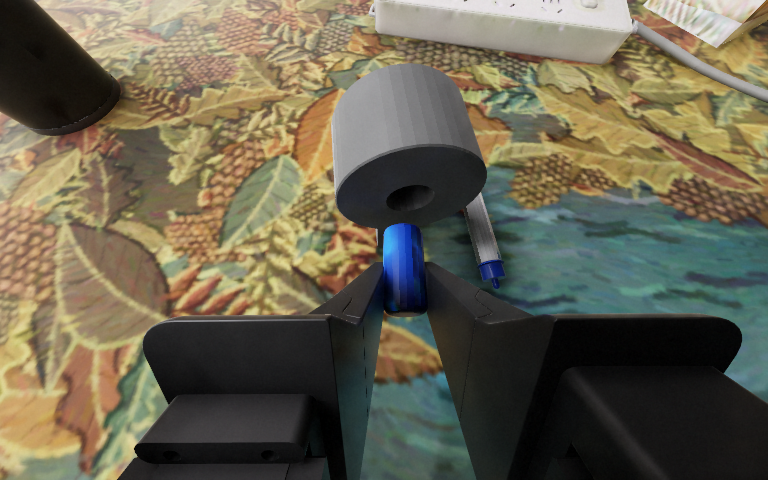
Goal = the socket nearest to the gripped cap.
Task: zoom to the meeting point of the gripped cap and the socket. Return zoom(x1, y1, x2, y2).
zoom(310, 150, 500, 340)
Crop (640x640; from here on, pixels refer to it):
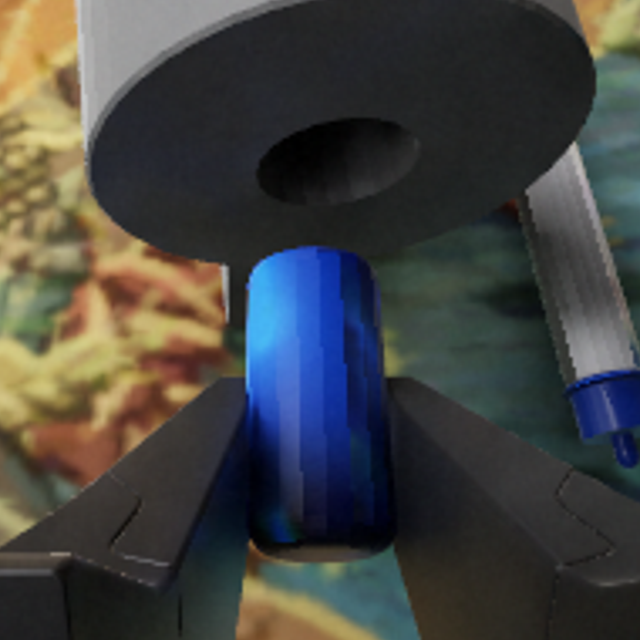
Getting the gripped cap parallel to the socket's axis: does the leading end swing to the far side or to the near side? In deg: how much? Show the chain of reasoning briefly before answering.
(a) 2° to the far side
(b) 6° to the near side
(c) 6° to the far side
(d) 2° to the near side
If it were straight, the gripped cap would be seen about 68° from end-on
It's seen about 62° from end-on
Its rear end leans 68 - 62 = 6° to the near side, so its leading end points to the far side
Answer: b
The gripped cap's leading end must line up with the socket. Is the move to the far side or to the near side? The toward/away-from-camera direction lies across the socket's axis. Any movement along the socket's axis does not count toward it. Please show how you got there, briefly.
Leading end at (312, 277), socket at (337, 165)
Gap along the axis ≈ 13.0 mm
Pushed straight in, it lands at (299, 193)
Its miss has a component of 19.9 px to the far side
Scale that way ≈ 3.57 px/mm
Offset = 19.9 / 3.57 = 5.6 mm
Answer: near side
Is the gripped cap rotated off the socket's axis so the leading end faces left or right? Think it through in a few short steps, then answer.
Leading end at (312, 277)
30 mm back along its center line: (320, 501)
If it were straight, that would be at (349, 503)
The difference has a component of 26.6 px left
At about 8.34 px/mm, that's 26.6 / 8.34 = 3.2 mm
Its rear end leans asin(3.2 / 30) = 6° that way, so its leading end points right
Answer: right
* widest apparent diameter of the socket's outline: 165 px
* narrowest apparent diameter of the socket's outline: 82 px
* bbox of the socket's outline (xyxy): [256, 118, 419, 205]
